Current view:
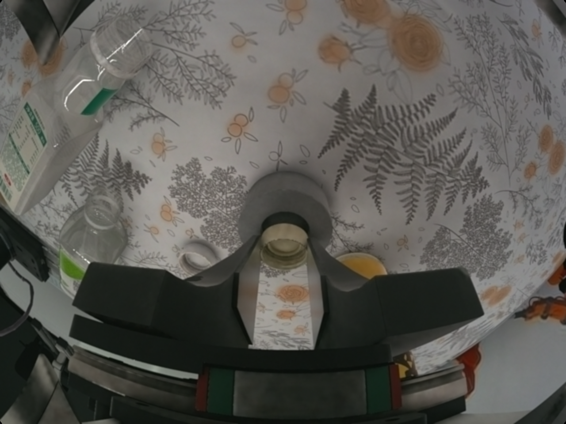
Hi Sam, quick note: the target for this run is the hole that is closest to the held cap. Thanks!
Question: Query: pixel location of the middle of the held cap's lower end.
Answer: (284, 240)
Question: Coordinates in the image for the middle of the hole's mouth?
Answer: (285, 232)
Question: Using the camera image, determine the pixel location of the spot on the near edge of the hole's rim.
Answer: (286, 211)
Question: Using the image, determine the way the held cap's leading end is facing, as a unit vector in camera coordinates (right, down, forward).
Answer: [0.03, -0.64, 0.76]
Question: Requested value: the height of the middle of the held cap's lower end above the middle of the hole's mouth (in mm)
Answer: 4.2 mm
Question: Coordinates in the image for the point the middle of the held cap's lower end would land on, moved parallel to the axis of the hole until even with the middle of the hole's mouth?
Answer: (284, 236)
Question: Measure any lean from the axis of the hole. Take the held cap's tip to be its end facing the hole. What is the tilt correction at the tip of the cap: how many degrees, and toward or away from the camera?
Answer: 8° away from the camera
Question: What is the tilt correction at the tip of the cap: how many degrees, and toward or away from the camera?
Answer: 8° away from the camera
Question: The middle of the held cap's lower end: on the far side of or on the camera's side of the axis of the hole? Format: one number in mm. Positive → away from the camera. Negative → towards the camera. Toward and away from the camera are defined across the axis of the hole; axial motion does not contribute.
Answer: +3.0
